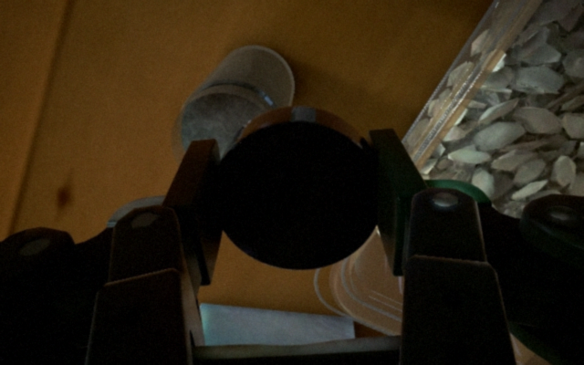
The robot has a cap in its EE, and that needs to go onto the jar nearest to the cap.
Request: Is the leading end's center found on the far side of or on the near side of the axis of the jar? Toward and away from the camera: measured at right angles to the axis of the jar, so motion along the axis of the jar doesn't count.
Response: near side
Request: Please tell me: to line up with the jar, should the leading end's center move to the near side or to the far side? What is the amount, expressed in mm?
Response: far side, 11.2 mm
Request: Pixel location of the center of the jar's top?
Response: [229, 138]
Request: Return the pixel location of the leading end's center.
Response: [298, 180]
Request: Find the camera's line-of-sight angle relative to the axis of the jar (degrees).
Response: 23°
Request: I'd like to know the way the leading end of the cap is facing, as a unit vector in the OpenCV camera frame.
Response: [0.05, -0.47, 0.88]
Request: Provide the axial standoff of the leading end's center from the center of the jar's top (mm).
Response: 41.9 mm
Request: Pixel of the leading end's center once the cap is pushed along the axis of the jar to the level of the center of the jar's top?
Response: [302, 130]
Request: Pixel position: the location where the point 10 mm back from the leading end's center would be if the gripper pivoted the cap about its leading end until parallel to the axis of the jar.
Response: [297, 197]
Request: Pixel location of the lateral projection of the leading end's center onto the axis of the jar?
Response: [204, 189]
